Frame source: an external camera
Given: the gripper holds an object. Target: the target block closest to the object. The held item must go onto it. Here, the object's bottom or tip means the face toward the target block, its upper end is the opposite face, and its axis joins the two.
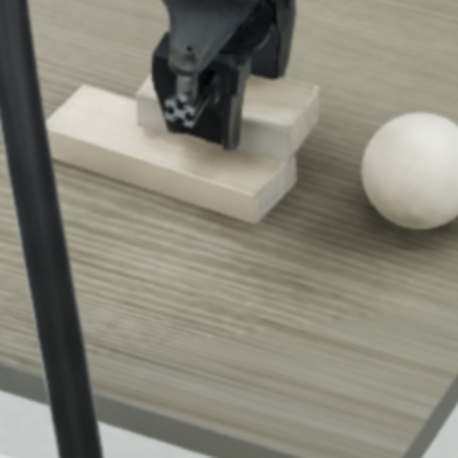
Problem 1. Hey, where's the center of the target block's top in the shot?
[167, 138]
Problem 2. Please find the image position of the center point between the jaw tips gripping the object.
[233, 103]
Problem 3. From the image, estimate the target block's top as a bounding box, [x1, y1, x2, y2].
[39, 82, 297, 196]
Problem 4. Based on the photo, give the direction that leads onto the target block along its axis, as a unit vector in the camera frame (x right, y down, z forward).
[0.07, 0.80, 0.59]
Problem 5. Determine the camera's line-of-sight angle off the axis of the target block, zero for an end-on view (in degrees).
53°
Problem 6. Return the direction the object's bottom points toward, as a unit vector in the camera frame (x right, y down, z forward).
[0.03, 0.80, 0.60]
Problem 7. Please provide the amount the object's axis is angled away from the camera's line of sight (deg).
53°
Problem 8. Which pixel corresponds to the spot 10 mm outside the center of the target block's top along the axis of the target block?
[165, 116]
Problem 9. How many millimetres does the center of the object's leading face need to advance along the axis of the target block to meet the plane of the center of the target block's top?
2.1 mm
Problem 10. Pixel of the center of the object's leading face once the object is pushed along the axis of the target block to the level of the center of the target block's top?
[228, 127]
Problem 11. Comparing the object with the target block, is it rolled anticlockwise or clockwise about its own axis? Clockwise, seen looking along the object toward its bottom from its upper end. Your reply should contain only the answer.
anticlockwise
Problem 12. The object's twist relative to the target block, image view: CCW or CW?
CCW
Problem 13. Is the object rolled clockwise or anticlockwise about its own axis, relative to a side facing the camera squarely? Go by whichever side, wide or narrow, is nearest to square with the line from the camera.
clockwise
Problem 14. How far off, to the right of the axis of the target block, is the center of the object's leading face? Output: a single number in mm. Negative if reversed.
22.3
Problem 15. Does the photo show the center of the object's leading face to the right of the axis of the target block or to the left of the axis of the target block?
right
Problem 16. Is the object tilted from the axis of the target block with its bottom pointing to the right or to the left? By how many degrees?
left, 2°
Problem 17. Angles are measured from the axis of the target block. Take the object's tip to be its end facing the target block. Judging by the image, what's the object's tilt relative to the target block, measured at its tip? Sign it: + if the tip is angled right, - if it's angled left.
-2°
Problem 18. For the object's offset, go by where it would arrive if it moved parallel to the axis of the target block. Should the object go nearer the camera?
Yes
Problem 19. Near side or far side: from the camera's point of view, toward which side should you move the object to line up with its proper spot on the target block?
Near side
